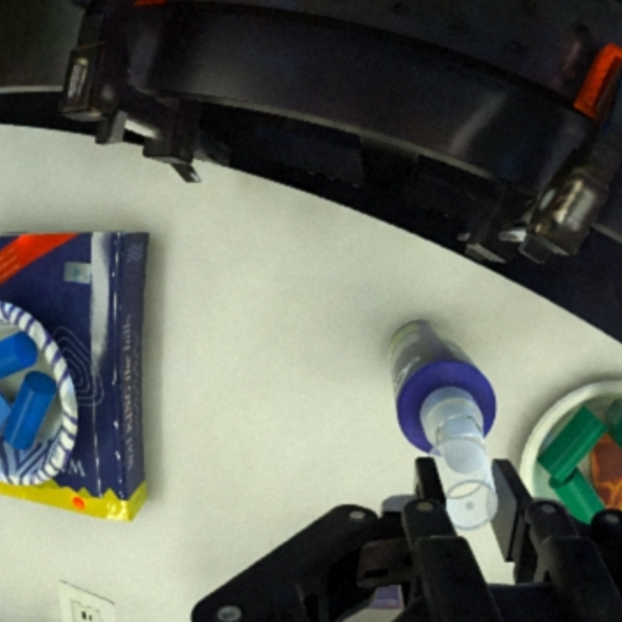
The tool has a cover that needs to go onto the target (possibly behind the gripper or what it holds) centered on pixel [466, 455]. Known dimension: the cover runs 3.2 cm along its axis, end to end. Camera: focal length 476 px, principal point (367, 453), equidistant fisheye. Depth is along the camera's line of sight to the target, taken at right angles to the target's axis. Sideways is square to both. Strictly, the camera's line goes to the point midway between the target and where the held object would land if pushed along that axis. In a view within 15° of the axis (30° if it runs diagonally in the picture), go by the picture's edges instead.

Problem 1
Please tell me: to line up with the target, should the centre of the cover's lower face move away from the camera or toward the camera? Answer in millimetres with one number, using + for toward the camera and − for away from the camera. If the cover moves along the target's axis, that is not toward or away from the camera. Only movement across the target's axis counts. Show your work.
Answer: Leading end at (456, 468), target at (466, 455)
Gap along the axis ≈ 4.3 mm
Pushed straight on, it lands at (454, 463)
Its miss has a component of 3.3 px away from the camera
Scale that way ≈ 2.26 px/mm
Offset = 3.3 / 2.26 = 1.5 mm
So: 1.5

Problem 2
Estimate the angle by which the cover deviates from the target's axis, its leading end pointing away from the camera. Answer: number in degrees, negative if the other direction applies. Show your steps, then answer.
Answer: Leading end at (456, 468)
30 mm back along its center line: (469, 503)
If it were straight, that would be at (470, 508)
The difference has a component of 4.7 px toward the camera
At about 2.53 px/mm, that's 4.7 / 2.53 = 1.9 mm
Its back end leans asin(1.9 / 30) = 4° that way, so its leading end points away from the camera
So: 4

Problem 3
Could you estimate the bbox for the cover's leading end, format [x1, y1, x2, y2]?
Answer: [423, 436, 488, 498]

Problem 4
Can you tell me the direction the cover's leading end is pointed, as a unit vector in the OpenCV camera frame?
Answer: [0.03, -0.36, 0.93]

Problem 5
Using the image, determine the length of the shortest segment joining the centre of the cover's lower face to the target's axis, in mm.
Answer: 5.9 mm
